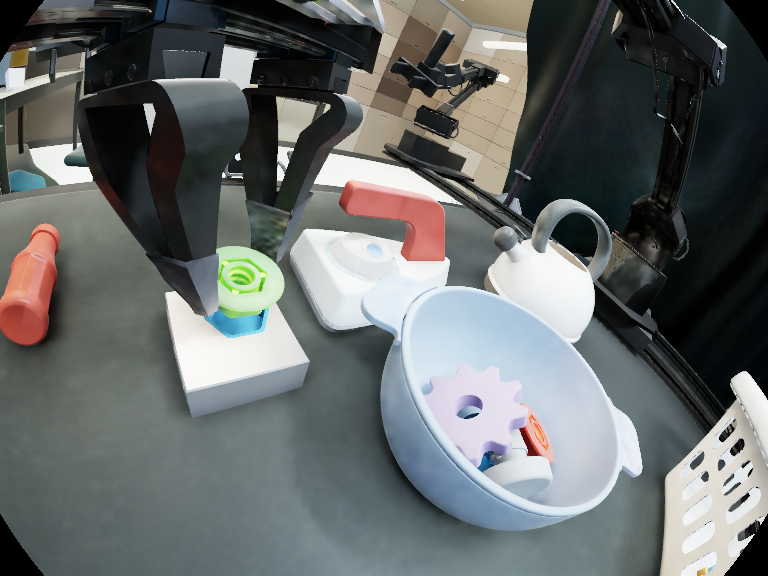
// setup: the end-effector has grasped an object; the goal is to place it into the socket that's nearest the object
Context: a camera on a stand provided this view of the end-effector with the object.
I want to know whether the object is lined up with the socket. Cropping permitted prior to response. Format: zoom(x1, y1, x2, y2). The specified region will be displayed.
zoom(190, 240, 300, 350)
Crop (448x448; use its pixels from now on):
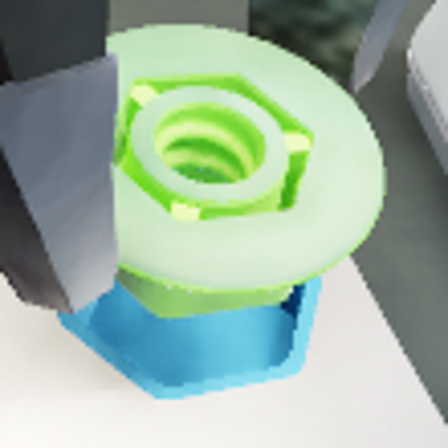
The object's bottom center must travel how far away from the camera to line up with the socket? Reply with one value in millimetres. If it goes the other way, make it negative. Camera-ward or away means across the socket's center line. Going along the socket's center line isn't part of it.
2.5
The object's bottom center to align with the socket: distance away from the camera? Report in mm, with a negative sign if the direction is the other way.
2.5
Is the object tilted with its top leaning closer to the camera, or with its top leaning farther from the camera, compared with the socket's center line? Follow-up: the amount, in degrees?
6° closer
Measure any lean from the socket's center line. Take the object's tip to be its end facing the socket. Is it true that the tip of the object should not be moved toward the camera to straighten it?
No
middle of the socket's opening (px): (192, 296)
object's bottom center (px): (192, 223)
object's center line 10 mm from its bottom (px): (206, 155)
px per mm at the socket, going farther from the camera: 6.2
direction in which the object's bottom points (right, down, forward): [-0.46, 0.69, 0.56]
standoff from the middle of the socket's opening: 12.8 mm
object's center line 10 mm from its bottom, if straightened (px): (200, 147)
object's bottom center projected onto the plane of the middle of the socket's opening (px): (185, 311)
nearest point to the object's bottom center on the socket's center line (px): (200, 209)
